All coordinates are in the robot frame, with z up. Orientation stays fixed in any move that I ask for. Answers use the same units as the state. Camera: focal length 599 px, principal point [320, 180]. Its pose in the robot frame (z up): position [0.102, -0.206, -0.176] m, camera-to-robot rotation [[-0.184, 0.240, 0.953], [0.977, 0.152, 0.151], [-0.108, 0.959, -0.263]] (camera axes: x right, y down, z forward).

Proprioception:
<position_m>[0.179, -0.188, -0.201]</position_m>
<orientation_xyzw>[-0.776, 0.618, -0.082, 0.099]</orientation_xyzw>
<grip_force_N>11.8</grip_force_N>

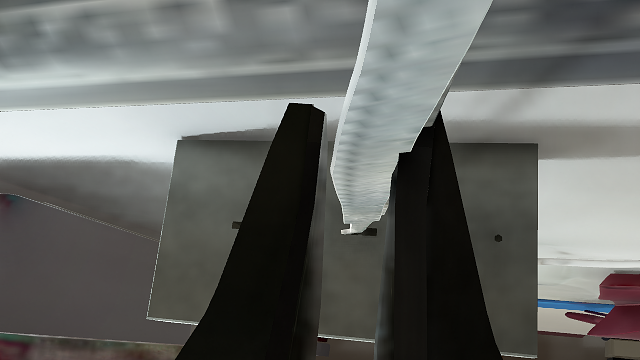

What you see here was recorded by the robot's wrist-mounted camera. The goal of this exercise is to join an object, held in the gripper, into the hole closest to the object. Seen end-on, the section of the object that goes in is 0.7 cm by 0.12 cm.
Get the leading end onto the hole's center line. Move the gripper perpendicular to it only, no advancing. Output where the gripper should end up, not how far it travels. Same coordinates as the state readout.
[0.178, -0.186, -0.202]
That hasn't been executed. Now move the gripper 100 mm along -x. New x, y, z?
[0.079, -0.188, -0.201]
